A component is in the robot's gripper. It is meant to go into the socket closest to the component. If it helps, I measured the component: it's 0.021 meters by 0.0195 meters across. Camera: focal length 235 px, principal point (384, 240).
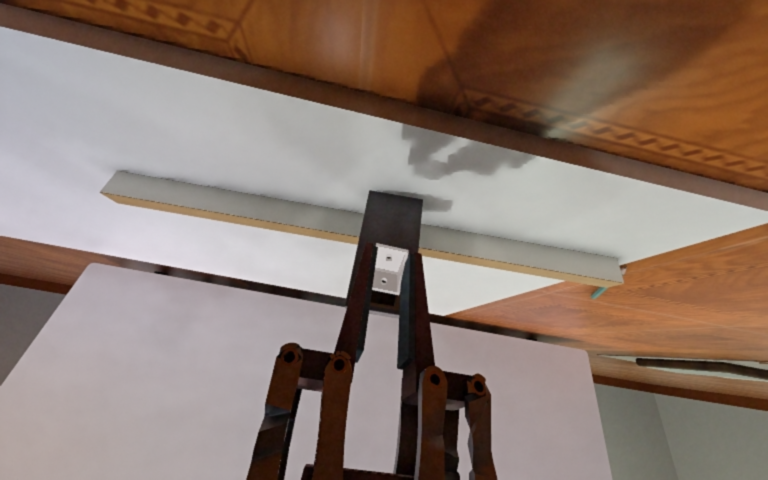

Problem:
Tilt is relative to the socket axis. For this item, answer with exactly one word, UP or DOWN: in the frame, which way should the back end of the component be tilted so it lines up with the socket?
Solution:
DOWN
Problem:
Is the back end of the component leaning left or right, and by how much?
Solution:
Right, 9°
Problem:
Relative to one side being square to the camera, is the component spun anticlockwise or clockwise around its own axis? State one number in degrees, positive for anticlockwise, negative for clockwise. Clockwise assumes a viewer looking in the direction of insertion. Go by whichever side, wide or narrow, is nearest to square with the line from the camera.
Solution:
12
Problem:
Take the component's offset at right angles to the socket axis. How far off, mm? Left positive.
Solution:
1.9 mm
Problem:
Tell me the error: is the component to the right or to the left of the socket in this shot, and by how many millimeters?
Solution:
To the left, 1.9 millimeters
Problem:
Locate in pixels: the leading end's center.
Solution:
(383, 280)
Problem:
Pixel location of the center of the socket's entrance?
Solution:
(383, 290)
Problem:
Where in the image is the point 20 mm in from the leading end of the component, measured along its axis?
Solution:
(391, 259)
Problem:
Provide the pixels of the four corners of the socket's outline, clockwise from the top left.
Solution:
(370, 274), (399, 279), (395, 306), (366, 301)
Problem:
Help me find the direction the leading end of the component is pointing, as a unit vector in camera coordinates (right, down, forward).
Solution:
[-0.23, 0.74, 0.64]
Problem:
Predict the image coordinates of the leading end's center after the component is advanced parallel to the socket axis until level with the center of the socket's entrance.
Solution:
(380, 289)
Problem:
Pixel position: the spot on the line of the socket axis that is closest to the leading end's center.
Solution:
(386, 280)
